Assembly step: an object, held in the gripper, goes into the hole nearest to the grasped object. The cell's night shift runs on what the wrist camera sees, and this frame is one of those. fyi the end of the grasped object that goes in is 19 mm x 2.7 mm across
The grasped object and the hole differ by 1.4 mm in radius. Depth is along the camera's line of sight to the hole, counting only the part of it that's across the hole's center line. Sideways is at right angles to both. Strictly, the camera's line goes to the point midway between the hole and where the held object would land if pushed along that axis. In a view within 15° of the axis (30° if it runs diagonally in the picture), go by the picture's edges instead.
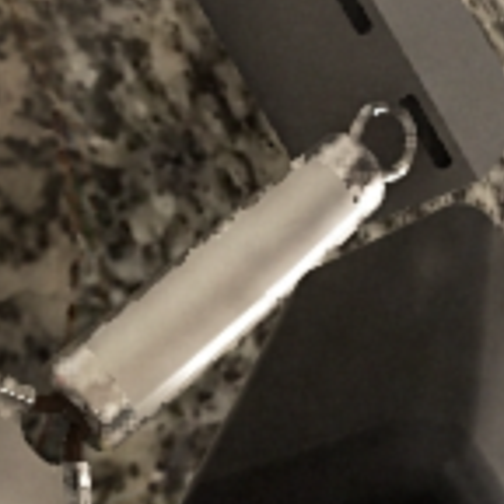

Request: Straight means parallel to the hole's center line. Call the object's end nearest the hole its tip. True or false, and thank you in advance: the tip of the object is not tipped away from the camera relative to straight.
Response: True
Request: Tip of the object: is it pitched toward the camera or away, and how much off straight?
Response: Toward, 8°
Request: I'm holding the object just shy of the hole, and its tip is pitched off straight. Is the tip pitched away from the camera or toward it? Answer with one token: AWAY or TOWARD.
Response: TOWARD
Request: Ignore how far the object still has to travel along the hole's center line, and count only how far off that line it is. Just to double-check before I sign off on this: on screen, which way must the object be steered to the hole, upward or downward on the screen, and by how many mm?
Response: Downward, 5.7 mm
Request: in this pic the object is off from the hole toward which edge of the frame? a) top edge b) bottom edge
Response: a
